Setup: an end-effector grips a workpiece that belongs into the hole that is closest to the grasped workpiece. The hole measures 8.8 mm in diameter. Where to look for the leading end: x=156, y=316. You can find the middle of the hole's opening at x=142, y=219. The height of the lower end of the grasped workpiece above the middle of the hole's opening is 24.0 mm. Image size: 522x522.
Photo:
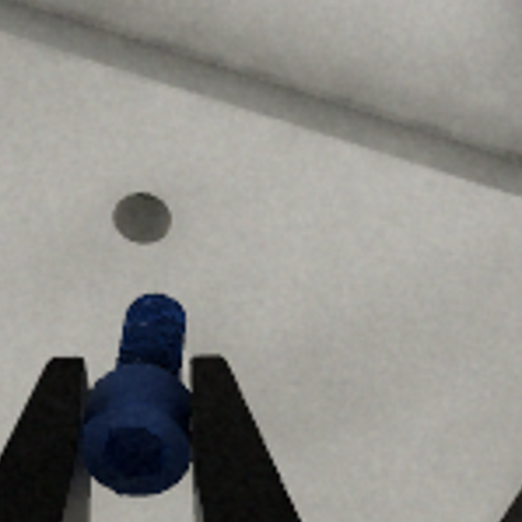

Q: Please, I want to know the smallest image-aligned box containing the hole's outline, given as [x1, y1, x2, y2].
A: [113, 193, 171, 243]
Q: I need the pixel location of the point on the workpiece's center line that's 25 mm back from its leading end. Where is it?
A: x=138, y=430
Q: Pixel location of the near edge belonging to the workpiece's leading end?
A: x=161, y=290
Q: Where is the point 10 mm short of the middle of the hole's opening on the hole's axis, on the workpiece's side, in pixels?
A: x=134, y=254
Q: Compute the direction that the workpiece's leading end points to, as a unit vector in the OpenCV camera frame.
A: [0.10, -0.39, 0.92]
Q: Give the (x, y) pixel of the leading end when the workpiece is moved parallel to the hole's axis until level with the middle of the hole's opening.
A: x=172, y=225
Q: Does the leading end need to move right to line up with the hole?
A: no
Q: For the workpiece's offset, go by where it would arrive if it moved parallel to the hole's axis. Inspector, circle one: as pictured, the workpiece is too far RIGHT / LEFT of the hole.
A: Right
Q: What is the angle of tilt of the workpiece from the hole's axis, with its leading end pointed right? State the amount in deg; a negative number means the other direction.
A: -1
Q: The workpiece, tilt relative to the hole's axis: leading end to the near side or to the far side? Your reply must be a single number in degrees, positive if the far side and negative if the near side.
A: 5
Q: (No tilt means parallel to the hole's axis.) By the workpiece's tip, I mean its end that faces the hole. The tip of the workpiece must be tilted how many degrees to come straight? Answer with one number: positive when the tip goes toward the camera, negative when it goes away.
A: +5°
